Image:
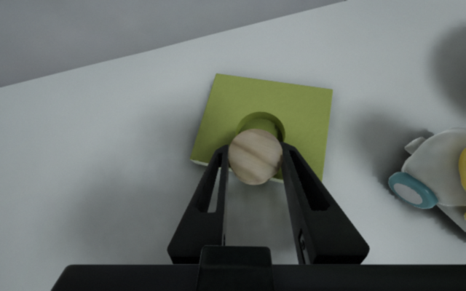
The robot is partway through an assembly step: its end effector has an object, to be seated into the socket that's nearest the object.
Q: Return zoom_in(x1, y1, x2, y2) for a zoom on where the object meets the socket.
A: zoom_in(170, 80, 380, 290)
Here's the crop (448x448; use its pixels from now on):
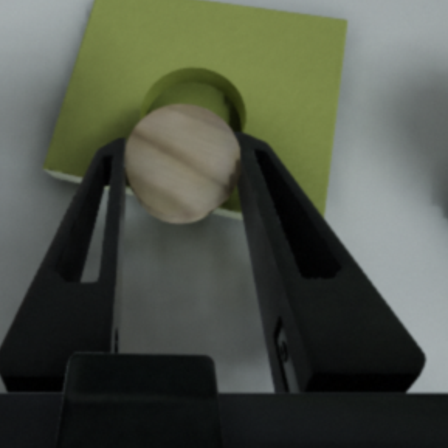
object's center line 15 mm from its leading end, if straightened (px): (177, 162)

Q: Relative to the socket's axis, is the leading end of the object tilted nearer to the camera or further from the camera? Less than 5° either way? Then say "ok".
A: ok
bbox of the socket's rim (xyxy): [140, 67, 245, 165]
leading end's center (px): (178, 173)
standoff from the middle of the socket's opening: 7 mm

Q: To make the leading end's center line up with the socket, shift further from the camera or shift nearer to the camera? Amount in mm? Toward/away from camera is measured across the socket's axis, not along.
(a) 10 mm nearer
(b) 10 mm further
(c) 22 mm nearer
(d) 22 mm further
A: d

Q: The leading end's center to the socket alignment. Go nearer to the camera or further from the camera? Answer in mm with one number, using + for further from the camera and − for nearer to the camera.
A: 22
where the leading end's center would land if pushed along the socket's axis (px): (178, 177)

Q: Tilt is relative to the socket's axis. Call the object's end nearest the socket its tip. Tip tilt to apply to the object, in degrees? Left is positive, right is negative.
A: -4°
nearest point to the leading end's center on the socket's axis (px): (192, 108)
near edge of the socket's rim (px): (192, 166)
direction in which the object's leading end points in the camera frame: [0.05, 0.27, 0.96]
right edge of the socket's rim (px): (246, 115)
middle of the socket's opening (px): (192, 115)
